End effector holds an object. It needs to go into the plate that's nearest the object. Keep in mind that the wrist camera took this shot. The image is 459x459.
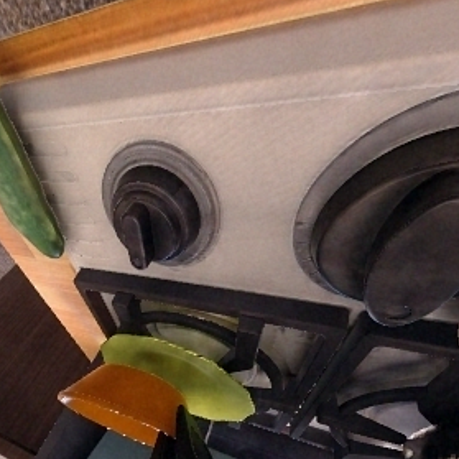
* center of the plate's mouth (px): [172, 384]
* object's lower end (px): [143, 384]
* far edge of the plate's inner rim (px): [162, 401]
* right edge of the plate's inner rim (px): [230, 412]
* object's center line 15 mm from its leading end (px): [133, 408]
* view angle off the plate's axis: 69°
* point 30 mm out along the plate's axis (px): [153, 429]
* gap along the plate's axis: 11.0 mm
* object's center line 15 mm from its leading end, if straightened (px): [132, 407]
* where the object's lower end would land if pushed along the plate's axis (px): [151, 369]
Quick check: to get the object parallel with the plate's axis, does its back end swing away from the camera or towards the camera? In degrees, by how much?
3° towards
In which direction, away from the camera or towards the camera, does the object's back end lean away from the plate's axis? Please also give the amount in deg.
3° away
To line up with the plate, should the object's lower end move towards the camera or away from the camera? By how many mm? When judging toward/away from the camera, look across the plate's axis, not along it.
Unclear from this view: somewhere between 6.0 mm away and 18.0 mm away. I'd look again from closer, or from another side.
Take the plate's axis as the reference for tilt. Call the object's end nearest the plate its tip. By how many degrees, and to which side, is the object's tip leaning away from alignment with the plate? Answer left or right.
4 degrees, left
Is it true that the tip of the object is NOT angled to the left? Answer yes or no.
no
